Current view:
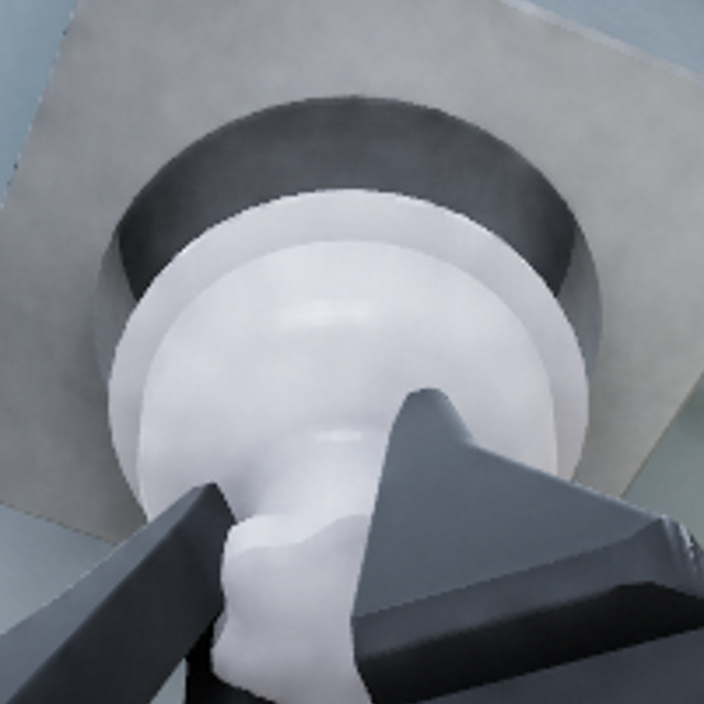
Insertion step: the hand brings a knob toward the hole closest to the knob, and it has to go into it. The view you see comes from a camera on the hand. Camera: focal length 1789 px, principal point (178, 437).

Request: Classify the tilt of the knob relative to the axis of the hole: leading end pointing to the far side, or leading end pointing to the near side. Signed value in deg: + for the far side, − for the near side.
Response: 2
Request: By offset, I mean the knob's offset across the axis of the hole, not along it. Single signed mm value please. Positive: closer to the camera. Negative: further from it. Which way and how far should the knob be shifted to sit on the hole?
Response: 6.0
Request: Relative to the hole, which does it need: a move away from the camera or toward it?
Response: toward
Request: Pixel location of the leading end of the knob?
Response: (345, 403)
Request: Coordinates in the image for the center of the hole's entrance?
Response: (344, 334)
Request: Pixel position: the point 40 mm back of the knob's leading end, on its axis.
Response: (343, 618)
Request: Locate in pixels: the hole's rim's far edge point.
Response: (345, 538)
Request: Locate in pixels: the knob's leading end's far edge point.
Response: (346, 592)
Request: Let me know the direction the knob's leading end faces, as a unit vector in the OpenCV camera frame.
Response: [0.08, -0.52, 0.85]
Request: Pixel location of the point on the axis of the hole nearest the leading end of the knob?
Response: (344, 357)
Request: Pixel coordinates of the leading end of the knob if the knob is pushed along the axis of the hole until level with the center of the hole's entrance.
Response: (345, 379)
